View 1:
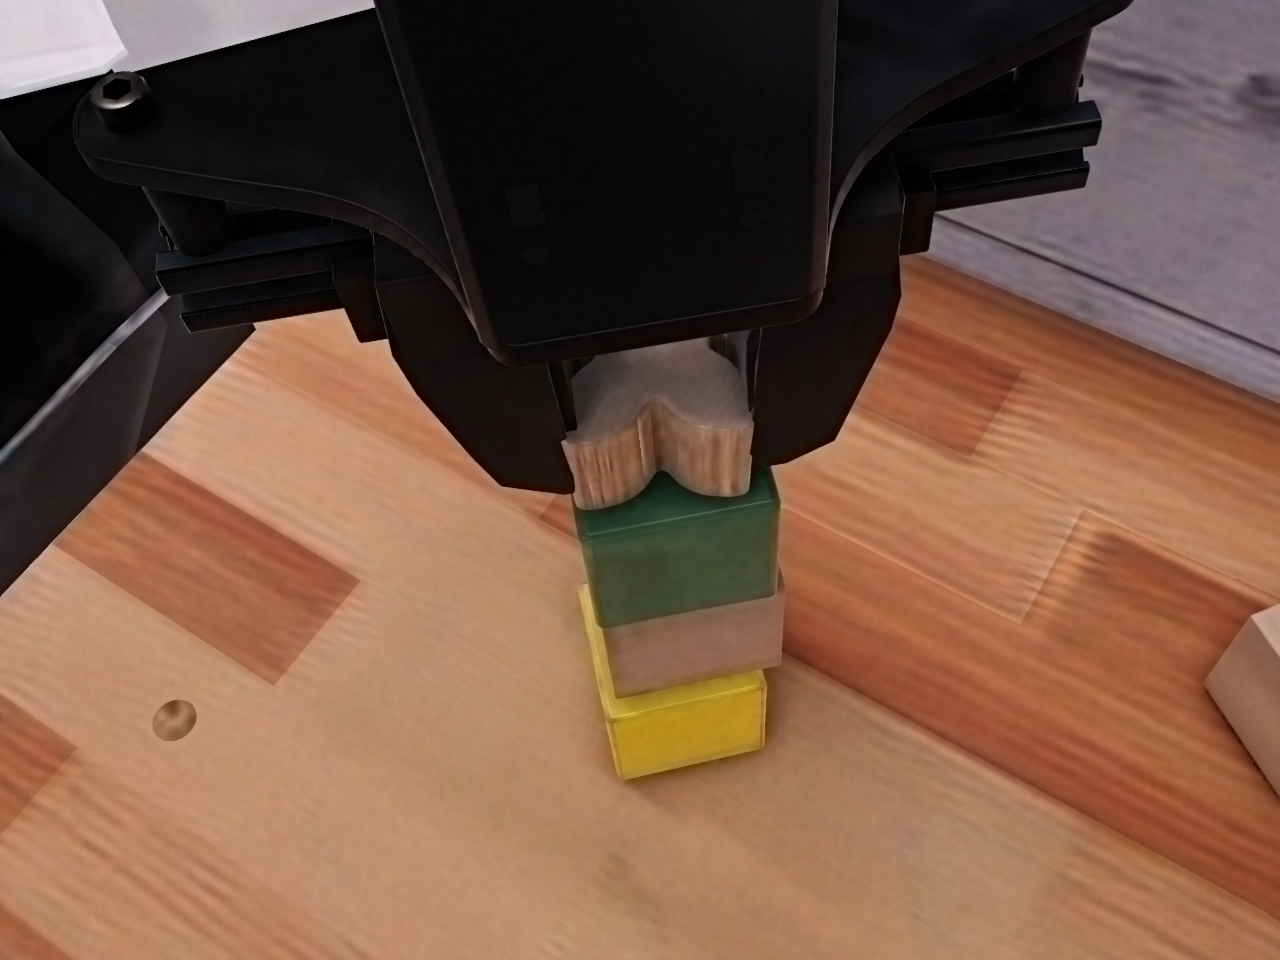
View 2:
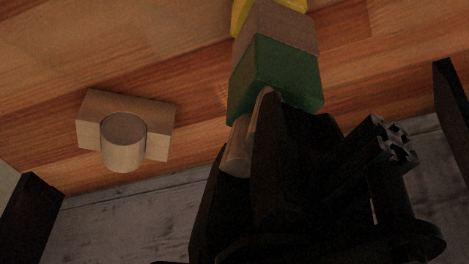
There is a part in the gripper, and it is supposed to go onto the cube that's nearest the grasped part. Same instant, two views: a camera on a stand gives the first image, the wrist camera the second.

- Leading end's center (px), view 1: (657, 424)
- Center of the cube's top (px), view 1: (661, 437)
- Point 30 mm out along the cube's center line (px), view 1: (650, 303)
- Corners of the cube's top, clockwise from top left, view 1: (548, 376), (737, 341), (783, 503), (579, 542)
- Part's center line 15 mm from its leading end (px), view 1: (653, 379)
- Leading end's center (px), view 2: (274, 121)
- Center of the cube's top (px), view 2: (273, 115)
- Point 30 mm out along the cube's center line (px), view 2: (276, 180)
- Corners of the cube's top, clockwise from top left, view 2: (256, 76), (327, 102), (288, 147), (224, 126)
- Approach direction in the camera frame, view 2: [0.04, -0.75, 0.66]
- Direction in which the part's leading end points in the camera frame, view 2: [0.21, -0.66, 0.72]
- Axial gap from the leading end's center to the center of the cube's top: 3.6 mm
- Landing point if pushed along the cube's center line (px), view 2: (274, 114)
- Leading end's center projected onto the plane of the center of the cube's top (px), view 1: (658, 438)
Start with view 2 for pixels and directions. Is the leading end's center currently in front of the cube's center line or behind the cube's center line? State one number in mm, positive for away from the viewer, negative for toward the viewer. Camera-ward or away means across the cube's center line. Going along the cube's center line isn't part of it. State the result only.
-0.4
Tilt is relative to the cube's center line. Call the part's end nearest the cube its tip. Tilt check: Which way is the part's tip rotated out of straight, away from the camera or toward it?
The tip is rotated 7° away from the camera.
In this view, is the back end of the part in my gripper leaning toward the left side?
Yes
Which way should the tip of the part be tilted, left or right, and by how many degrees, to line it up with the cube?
Left, 9 degrees
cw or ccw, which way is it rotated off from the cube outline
cw
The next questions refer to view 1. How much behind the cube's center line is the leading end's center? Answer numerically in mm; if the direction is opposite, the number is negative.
-0.1
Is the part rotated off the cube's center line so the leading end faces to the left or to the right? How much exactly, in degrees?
0 degrees
